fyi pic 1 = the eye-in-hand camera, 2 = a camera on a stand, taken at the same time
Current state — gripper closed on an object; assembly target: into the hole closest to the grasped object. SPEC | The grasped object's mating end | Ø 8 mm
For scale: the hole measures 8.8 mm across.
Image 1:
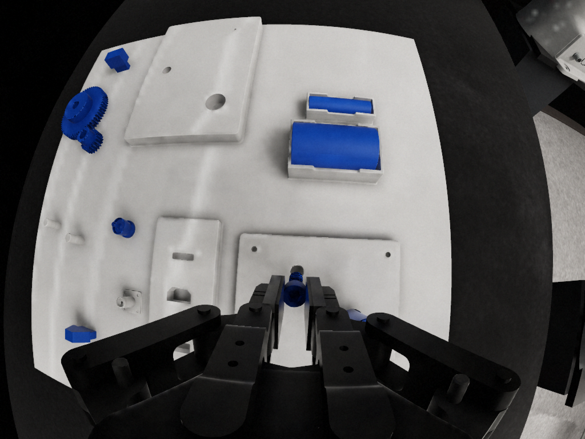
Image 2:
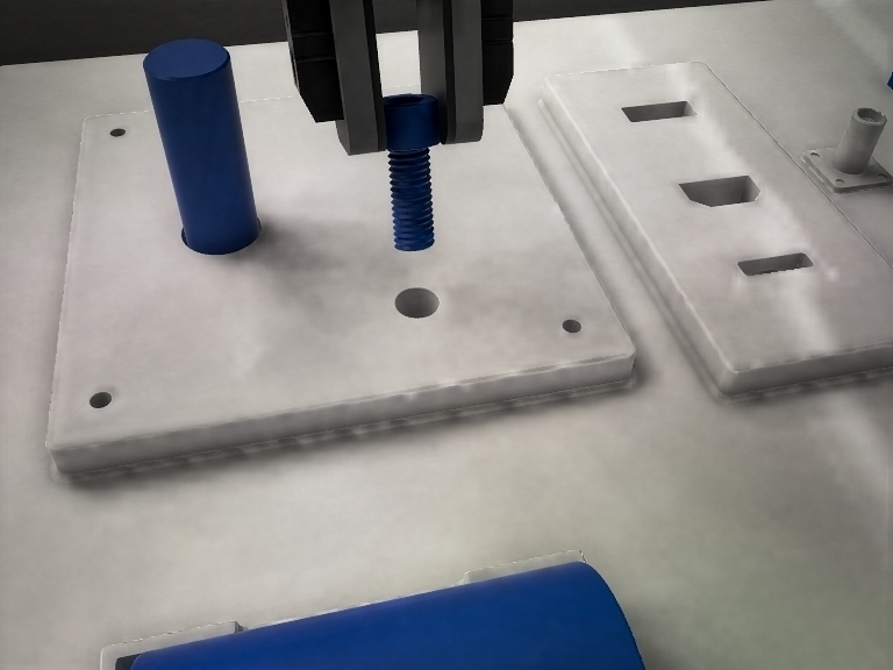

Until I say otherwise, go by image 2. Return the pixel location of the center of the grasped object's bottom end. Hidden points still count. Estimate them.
[414, 244]
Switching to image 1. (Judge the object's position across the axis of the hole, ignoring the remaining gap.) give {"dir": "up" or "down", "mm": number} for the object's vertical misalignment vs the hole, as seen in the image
{"dir": "down", "mm": 4.2}
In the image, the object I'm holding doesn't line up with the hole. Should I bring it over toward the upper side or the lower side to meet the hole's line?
upper
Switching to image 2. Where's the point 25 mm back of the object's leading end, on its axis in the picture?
[406, 117]
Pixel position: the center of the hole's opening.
[417, 302]
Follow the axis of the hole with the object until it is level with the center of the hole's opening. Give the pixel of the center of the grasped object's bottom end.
[414, 288]
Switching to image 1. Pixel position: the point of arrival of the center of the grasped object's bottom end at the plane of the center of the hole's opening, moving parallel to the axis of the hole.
[296, 278]
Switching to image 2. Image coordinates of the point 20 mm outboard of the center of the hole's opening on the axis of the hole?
[417, 224]
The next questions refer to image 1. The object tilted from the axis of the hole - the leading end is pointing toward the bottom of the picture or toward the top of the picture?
up
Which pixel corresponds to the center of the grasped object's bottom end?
[296, 277]
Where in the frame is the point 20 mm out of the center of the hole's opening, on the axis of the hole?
[297, 270]
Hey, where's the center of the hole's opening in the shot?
[296, 271]
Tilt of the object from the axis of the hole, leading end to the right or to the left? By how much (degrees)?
right, 1.8°
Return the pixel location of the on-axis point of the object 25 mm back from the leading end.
[294, 294]
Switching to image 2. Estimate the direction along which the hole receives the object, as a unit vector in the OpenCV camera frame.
[-0.03, 0.70, 0.71]
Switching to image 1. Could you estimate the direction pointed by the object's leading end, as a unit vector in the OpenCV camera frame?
[0.04, -0.13, 0.99]
